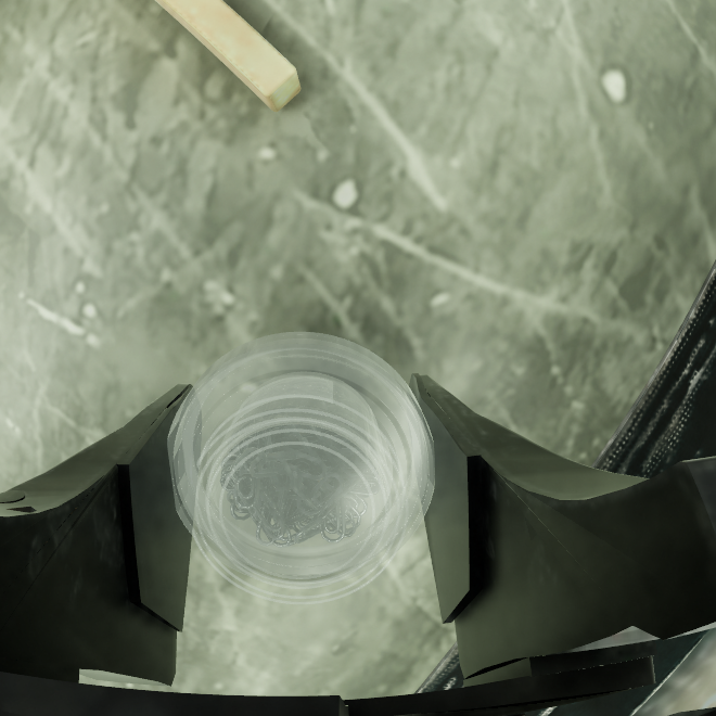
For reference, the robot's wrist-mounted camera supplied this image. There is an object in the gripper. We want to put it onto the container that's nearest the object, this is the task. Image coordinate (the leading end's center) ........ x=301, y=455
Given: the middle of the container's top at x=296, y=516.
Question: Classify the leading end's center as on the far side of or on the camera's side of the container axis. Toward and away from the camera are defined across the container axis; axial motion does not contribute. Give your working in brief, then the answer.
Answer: Leading end at x=301, y=455, container at x=296, y=516
Gap along the axis ≈ 10.8 mm
Pushed straight on, it lands at x=303, y=439
Its miss has a component of 77.2 px towards the camera
Scale that way ≈ 3.54 px/mm
Offset = 77.2 / 3.54 = 21.8 mm
Final answer: Camera's side
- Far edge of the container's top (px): x=287, y=590
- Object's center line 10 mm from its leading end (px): x=299, y=475
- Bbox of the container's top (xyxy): [206, 429, 388, 590]
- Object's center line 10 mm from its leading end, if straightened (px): x=299, y=473
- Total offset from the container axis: 21.8 mm
